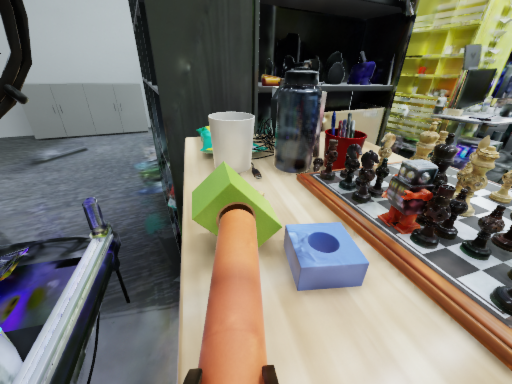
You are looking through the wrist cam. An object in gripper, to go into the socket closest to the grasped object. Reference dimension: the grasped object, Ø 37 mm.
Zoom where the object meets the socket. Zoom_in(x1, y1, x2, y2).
zoom_in(140, 120, 360, 340)
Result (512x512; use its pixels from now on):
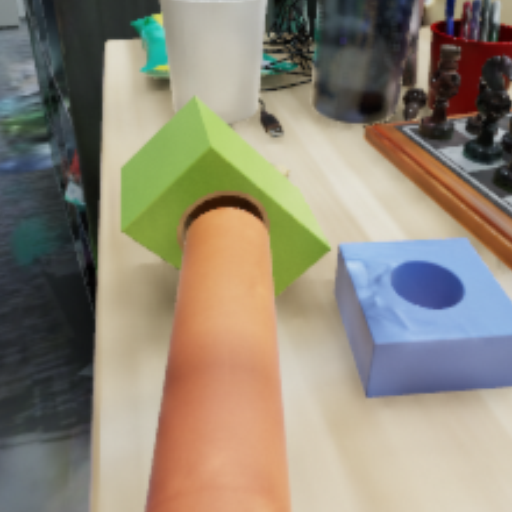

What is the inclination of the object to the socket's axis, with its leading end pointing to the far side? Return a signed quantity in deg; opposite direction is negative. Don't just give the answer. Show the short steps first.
Leading end at (227, 242)
50 mm back along its center line: (224, 325)
If it were straight, that would be at (250, 324)
The difference has a component of 4.5 px to the near side
At about 2.03 px/mm, that's 4.5 / 2.03 = 2.2 mm
Its rear end leans asin(2.2 / 50) = 3° that way, so its leading end points to the far side
=> 3

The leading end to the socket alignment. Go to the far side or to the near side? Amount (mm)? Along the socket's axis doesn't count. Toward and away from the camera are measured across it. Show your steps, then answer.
Leading end at (227, 242), socket at (224, 231)
Gap along the axis ≈ 26.3 mm
Pushed straight in, it lands at (218, 210)
Its miss has a component of 21.1 px to the near side
Scale that way ≈ 1.7 px/mm
Offset = 21.1 / 1.7 = 12.4 mm
=> Far side, 12.4 mm

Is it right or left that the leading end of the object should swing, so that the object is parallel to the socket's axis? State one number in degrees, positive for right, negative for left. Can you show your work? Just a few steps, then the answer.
Leading end at (227, 242)
50 mm back along its center line: (224, 325)
If it were straight, that would be at (250, 324)
The difference has a component of 25.2 px left
At about 2.82 px/mm, that's 25.2 / 2.82 = 8.9 mm
Its rear end leans asin(8.9 / 50) = 10° that way, so its leading end points right
=> -10
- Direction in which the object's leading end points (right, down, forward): [-0.05, -0.47, 0.88]
